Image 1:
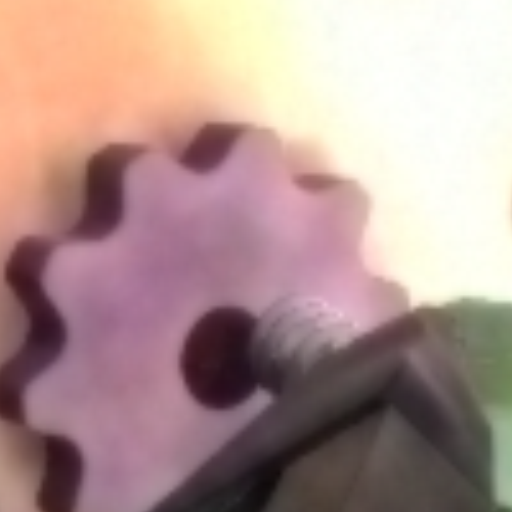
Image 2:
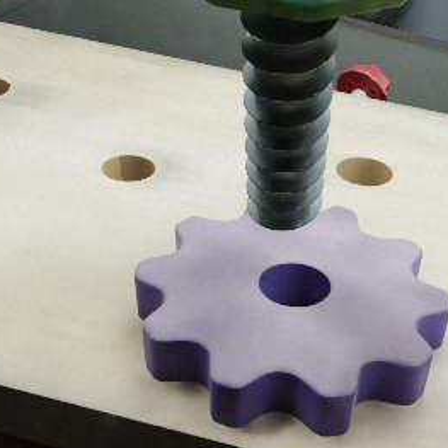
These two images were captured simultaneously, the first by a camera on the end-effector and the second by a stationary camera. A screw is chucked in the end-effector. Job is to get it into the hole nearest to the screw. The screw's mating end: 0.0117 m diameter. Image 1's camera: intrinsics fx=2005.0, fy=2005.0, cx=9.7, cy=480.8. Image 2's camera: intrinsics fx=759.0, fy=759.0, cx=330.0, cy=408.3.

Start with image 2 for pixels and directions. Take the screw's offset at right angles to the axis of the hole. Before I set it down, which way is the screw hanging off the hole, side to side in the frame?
Left
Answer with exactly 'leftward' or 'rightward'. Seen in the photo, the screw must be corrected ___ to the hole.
rightward
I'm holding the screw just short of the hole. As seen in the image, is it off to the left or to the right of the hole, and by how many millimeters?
To the left, 3.1 mm
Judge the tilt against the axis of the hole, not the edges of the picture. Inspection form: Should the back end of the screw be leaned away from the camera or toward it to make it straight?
The back end should be leaned 17° away from the camera.
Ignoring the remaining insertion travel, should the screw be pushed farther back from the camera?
No.
